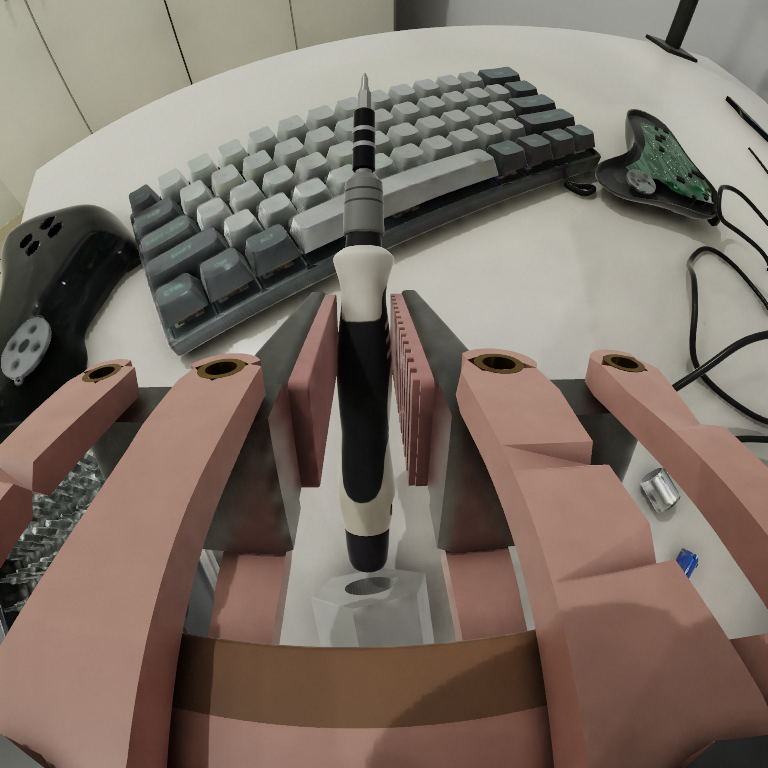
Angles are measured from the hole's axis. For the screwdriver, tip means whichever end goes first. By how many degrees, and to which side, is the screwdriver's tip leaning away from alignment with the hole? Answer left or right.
6 degrees, left
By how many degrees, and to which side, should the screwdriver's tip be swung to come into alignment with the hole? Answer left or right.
6 degrees, right
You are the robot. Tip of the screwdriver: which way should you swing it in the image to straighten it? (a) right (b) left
a
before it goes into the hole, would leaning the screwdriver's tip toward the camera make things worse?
no
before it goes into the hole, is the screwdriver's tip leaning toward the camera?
no
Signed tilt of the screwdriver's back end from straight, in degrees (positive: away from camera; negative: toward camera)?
-16°
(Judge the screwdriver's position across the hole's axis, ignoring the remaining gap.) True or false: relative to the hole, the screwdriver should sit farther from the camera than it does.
False
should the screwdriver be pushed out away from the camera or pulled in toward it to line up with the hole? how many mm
pulled in toward the camera, 1.9 mm
